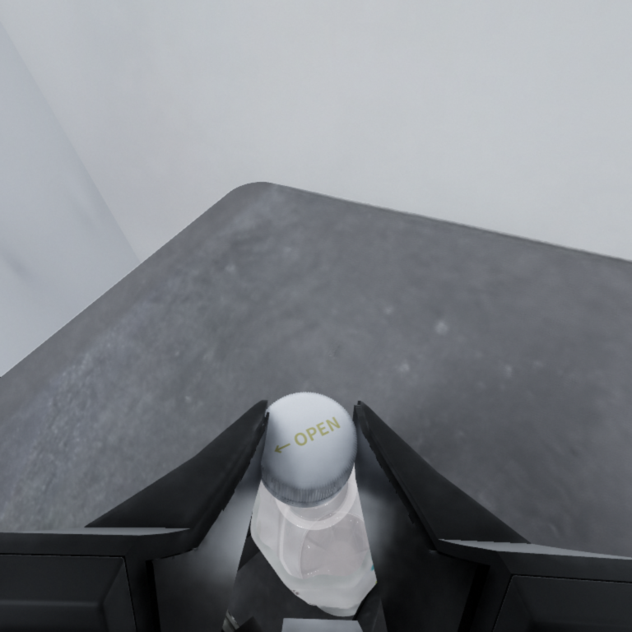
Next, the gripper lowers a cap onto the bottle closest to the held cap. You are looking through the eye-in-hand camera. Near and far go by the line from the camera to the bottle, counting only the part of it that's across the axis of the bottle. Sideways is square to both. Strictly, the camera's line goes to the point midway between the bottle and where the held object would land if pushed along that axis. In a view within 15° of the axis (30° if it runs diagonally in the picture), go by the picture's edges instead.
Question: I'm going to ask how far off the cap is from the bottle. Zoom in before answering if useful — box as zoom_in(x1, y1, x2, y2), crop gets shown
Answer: zoom_in(170, 360, 360, 550)
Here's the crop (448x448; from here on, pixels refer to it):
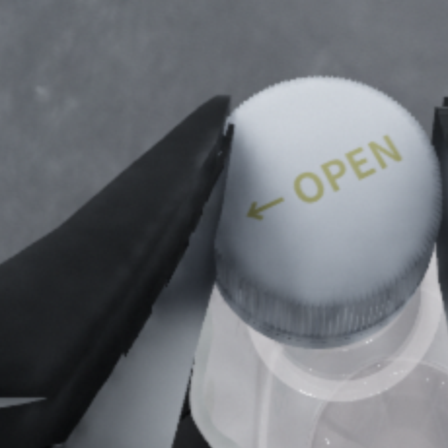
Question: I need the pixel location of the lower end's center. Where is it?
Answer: [318, 229]
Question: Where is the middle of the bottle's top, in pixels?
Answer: [333, 259]
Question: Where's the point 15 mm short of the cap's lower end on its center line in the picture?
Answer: [322, 178]
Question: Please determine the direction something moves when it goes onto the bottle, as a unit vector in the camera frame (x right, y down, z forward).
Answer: [0.11, 0.65, 0.75]
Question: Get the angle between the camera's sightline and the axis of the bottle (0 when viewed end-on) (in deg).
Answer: 20°
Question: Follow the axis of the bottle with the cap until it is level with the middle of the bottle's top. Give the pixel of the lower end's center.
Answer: [329, 261]
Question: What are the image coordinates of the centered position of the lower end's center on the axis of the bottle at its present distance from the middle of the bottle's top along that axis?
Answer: [322, 227]
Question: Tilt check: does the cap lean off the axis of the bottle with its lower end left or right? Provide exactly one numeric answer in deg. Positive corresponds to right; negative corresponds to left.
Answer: -10
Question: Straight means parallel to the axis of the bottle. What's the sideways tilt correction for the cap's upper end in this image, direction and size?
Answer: Left, 10°
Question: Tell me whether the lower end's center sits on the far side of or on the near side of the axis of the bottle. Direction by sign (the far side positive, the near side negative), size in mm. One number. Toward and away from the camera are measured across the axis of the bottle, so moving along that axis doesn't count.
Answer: -0.1
